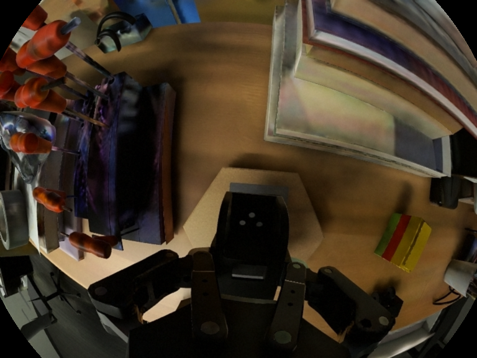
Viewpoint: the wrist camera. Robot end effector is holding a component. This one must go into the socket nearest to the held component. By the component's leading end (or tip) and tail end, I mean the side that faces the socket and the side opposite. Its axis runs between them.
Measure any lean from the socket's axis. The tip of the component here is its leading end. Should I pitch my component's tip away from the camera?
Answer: Yes.

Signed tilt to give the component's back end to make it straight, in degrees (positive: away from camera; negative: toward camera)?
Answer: -13°

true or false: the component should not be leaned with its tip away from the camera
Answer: false

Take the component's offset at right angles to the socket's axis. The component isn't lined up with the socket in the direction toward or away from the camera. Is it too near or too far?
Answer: Too near

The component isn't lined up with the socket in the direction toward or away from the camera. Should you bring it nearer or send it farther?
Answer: Farther

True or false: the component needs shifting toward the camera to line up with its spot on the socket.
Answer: False

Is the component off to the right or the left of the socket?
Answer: It's off to the left.

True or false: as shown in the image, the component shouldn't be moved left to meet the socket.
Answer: True
